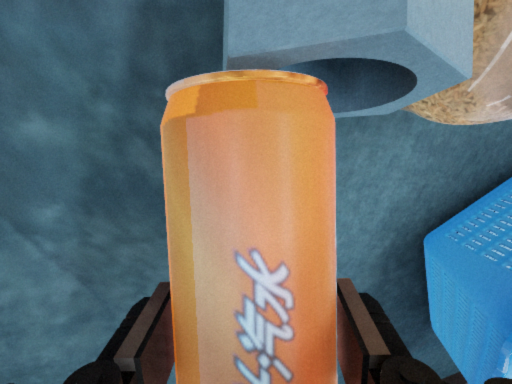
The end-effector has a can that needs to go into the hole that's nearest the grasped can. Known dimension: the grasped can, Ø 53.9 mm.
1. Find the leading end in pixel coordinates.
(247, 94)

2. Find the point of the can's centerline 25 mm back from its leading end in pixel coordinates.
(249, 172)

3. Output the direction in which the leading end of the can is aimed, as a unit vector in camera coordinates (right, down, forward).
[-0.03, -1.00, -0.09]

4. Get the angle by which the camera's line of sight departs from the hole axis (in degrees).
72

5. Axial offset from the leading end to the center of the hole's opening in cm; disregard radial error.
0.4 cm

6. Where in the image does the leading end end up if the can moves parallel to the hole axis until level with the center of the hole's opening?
(247, 79)

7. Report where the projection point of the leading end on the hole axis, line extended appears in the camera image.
(328, 105)

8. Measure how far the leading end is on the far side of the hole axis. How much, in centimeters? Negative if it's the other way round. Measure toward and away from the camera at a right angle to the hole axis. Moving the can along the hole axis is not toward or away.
-1.3

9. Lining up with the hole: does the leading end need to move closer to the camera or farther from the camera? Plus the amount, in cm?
1.3 cm farther

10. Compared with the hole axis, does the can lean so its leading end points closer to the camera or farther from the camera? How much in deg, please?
6° closer

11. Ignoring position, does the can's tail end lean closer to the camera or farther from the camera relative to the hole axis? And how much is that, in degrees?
6° farther

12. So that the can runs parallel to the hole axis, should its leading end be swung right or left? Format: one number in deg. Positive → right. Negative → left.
3

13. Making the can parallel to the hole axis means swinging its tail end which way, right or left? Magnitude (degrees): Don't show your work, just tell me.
3° left
